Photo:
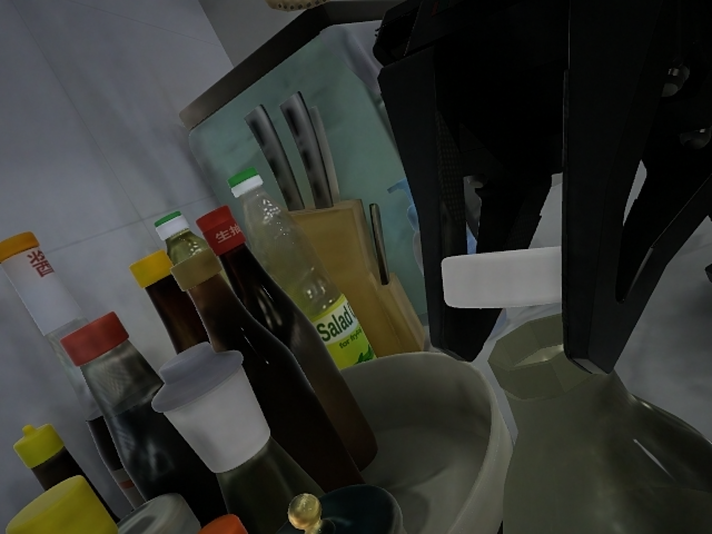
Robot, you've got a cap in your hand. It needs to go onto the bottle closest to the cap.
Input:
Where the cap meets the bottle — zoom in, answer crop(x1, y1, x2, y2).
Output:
crop(420, 180, 630, 390)
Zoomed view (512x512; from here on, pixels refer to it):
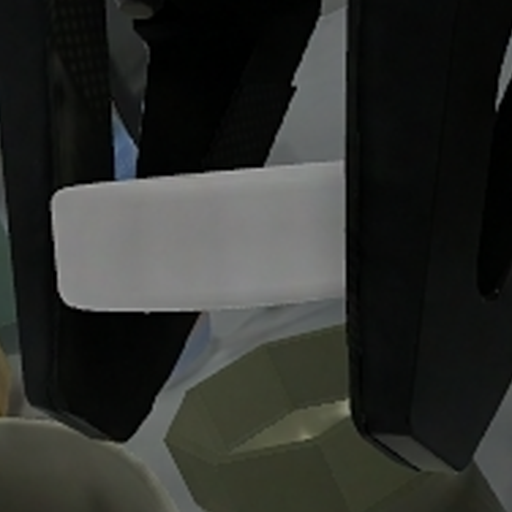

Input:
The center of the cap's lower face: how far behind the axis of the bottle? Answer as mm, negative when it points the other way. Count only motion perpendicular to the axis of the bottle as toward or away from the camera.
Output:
-2.2

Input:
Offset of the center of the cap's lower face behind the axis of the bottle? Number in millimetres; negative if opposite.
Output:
-2.2

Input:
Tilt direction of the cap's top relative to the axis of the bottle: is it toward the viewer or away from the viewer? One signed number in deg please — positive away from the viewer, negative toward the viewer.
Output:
14

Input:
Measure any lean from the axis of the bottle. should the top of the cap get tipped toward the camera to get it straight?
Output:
yes

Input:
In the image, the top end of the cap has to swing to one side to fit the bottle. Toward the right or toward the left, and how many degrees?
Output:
Toward the left, 20°

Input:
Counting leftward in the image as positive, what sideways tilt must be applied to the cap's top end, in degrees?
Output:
20°

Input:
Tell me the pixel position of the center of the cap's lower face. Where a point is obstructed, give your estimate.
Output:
[225, 294]

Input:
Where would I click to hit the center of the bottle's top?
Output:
[287, 389]

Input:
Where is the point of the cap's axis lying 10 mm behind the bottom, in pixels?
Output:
[215, 190]

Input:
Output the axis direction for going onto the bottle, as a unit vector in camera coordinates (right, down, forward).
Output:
[0.46, 0.87, 0.17]

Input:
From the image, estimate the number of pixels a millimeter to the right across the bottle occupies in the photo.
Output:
10.5

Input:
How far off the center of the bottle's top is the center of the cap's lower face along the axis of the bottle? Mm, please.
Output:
12.4 mm

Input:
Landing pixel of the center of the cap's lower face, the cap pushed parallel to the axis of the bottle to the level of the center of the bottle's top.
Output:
[277, 403]

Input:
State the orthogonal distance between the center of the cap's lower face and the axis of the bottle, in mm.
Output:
2.6
